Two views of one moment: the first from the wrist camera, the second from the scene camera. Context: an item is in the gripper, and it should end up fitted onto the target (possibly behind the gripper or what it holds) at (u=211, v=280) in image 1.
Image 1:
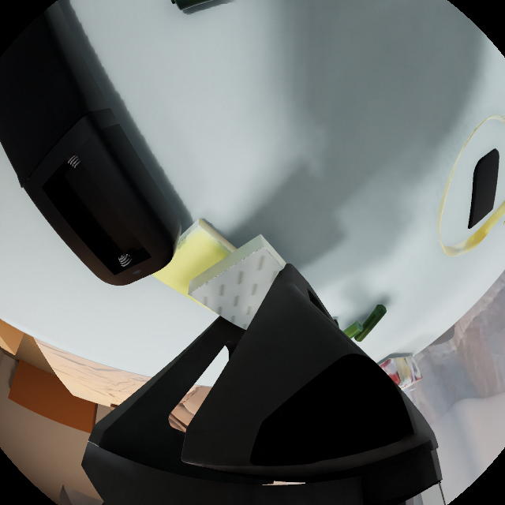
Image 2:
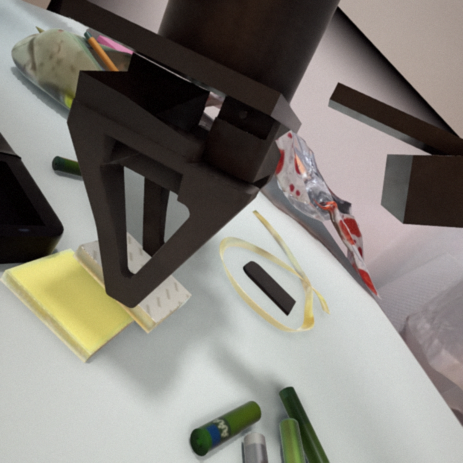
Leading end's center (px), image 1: (259, 291)
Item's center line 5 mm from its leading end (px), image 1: (260, 300)
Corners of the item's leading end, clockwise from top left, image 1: (189, 280), (260, 233), (316, 298), (258, 327)
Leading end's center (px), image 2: (132, 282)
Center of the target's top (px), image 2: (79, 294)
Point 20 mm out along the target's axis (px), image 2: (101, 264)
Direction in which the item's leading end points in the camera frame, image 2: [-0.61, 0.72, 0.33]
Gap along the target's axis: 12 mm
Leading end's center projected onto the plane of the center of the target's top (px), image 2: (120, 297)
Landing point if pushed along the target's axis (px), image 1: (255, 273)
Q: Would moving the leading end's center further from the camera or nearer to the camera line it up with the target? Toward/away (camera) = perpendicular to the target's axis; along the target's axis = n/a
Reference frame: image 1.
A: Further
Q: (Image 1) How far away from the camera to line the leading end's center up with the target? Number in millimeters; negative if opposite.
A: 2
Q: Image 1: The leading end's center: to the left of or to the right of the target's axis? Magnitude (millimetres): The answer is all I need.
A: Right, 22 mm
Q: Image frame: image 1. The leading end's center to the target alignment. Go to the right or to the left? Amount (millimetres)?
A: Left, 22 mm
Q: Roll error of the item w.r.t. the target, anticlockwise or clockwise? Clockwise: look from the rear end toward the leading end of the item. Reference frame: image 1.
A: Clockwise
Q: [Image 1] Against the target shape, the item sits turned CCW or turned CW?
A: CW
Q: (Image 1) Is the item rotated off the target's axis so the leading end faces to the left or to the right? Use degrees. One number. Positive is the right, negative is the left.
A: 1
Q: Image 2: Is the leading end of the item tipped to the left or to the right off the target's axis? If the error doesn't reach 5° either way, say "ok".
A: ok
